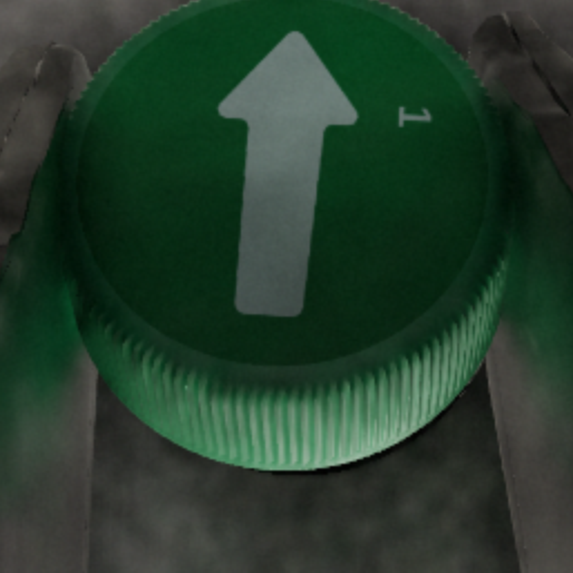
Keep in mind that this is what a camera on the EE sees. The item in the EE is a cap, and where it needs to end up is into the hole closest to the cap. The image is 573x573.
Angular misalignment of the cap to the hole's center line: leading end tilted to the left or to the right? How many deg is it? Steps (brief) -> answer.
Leading end at (288, 257)
10 mm back along its center line: (283, 191)
If it were straight, that would be at (287, 231)
The difference has a component of 4.6 px to the left
At about 15.72 px/mm, that's 4.6 / 15.72 = 0.3 mm
Its rear end leans asin(0.3 / 10) = 2° that way, so its leading end points to the right
Final answer: 2° right
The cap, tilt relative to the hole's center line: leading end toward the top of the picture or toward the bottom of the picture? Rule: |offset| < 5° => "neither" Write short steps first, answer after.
Leading end at (288, 257)
10 mm back along its center line: (283, 191)
If it were straight, that would be at (287, 231)
The difference has a component of 41.0 px toward the top of the picture
At about 15.59 px/mm, that's 41.0 / 15.59 = 2.6 mm
Its rear end leans asin(2.6 / 10) = 15° that way, so its leading end points toward the bottom of the picture
Final answer: Down
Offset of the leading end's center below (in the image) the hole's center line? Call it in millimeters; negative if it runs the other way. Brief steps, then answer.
Leading end at (288, 257), hole at (299, 264)
Gap along the axis ≈ 22.9 mm
Pushed straight in, it lands at (289, 305)
Its miss has a component of 40.9 px toward the bottom of the picture
Scale that way ≈ 12.71 px/mm
Offset = 40.9 / 12.71 = 3.2 mm
Final answer: 3.2
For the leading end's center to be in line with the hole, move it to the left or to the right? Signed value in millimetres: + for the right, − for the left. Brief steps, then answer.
Leading end at (288, 257), hole at (299, 264)
Gap along the axis ≈ 22.9 mm
Pushed straight in, it lands at (289, 305)
Its miss has a component of 9.8 px to the left
Scale that way ≈ 12.66 px/mm
Offset = 9.8 / 12.66 = 0.8 mm
Final answer: 0.8
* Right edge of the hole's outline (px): (503, 264)
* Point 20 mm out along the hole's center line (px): (299, 218)
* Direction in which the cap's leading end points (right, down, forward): [0.02, 0.56, 0.83]
